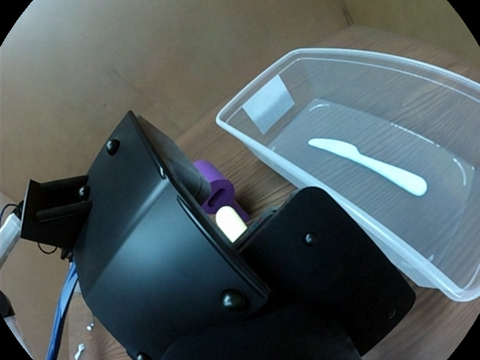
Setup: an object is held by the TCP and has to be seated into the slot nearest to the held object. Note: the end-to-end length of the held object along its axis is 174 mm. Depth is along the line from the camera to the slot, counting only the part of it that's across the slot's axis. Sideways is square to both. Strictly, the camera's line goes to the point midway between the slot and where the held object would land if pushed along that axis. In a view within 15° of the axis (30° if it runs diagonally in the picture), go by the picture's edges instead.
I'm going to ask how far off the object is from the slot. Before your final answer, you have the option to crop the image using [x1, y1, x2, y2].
[180, 150, 280, 250]
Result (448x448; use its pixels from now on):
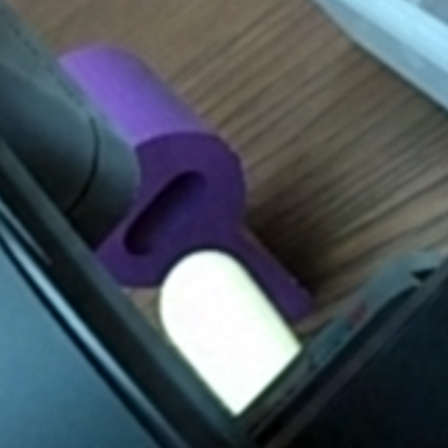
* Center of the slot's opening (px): (165, 214)
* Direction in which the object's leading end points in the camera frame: [-0.52, -0.45, 0.73]
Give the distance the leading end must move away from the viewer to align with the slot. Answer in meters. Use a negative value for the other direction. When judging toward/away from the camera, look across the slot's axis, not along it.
-0.002
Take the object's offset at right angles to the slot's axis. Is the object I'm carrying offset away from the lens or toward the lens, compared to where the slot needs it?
It's offset away from the lens.
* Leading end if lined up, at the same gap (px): (195, 251)
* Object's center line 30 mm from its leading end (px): (245, 351)
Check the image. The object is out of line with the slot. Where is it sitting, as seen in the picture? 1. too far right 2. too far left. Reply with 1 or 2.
2
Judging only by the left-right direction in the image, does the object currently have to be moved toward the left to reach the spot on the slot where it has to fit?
No
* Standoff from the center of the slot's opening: 0.017 m
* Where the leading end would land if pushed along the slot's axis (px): (152, 232)
